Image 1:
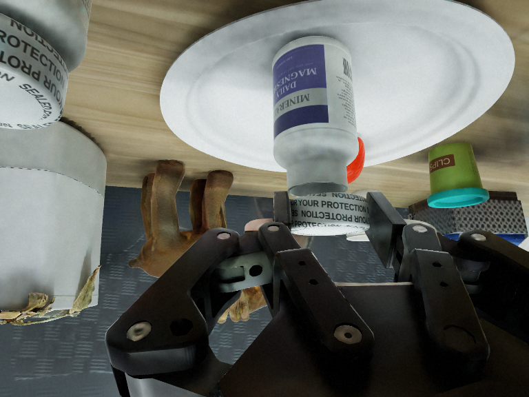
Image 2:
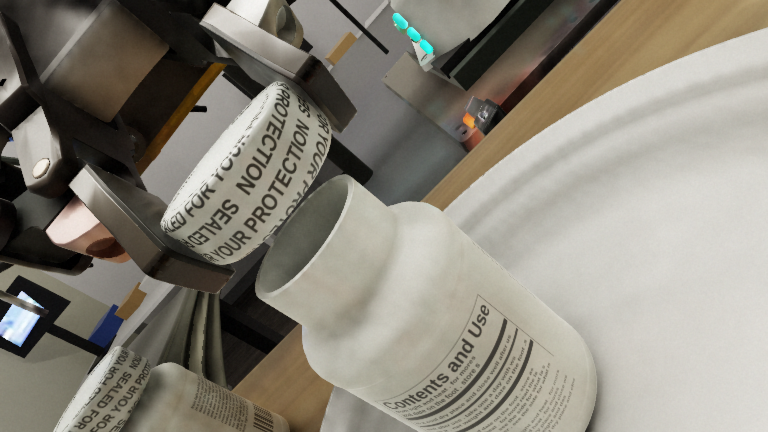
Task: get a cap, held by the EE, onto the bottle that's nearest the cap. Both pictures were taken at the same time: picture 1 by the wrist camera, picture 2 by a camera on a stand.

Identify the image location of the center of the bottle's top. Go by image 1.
(317, 190)
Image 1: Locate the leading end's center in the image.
(326, 201)
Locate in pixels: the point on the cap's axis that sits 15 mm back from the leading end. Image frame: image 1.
(328, 230)
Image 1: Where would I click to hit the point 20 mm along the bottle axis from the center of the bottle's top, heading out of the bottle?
(319, 227)
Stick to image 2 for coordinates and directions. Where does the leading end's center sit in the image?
(276, 193)
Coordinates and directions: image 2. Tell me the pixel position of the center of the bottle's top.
(301, 233)
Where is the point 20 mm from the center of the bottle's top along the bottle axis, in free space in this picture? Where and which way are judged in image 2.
(222, 175)
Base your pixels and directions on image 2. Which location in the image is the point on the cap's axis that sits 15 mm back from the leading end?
(219, 151)
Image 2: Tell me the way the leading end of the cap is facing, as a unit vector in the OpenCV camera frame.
[0.69, 0.58, 0.43]
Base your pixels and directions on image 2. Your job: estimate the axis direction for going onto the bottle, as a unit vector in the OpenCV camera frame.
[0.71, 0.58, 0.41]
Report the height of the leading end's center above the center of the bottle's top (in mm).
7.7 mm
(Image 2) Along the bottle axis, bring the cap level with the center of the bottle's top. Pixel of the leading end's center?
(303, 213)
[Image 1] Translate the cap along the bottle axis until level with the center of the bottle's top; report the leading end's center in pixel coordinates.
(325, 186)
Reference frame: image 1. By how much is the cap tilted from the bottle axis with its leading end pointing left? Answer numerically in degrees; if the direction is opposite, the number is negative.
0
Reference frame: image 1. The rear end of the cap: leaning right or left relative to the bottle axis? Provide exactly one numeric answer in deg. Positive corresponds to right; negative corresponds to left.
0
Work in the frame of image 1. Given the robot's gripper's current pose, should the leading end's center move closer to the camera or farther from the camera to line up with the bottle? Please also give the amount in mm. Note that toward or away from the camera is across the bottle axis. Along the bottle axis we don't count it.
farther, 7.5 mm
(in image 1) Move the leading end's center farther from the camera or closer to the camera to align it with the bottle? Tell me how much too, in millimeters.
farther, 7.5 mm
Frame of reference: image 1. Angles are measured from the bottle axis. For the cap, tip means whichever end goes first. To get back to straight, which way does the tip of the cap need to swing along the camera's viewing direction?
Away from the camera
